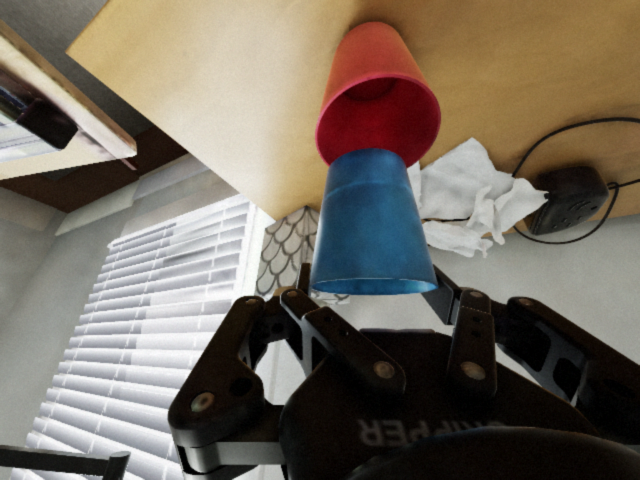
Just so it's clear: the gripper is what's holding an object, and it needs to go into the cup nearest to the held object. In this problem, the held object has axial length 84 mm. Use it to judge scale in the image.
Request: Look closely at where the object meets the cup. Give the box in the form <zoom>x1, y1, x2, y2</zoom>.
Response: <zoom>210, 30, 570, 390</zoom>
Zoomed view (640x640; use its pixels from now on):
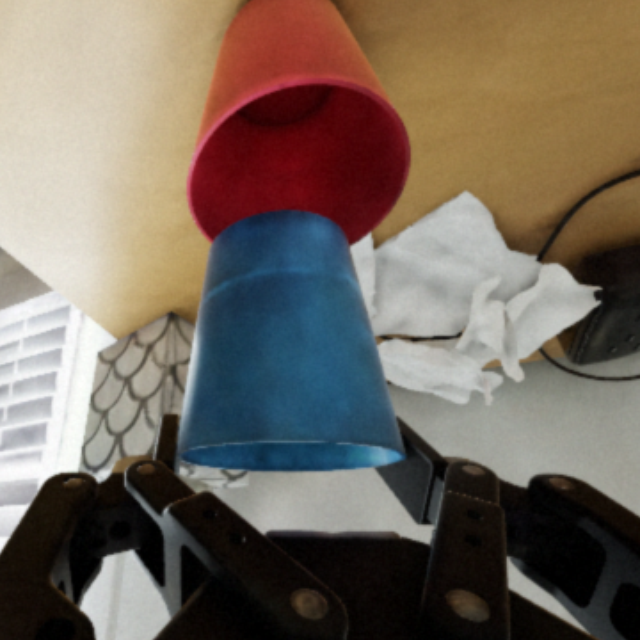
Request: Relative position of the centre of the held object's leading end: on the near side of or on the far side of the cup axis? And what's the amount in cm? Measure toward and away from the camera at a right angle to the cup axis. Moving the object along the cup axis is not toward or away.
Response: far side, 2.6 cm
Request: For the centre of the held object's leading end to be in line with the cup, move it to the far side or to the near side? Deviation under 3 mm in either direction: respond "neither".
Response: near side
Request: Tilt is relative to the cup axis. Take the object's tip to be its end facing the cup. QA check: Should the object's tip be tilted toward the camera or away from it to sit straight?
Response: The tip should be tilted 8° away from the camera.
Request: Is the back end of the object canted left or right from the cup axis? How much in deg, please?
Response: left, 1°
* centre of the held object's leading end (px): (276, 256)
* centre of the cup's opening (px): (293, 193)
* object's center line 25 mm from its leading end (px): (278, 310)
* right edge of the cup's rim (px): (404, 174)
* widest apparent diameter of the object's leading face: 141 px
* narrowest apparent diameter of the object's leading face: 81 px
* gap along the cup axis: 0.4 cm
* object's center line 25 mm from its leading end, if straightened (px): (279, 305)
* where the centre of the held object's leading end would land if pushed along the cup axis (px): (275, 248)
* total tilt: 8°
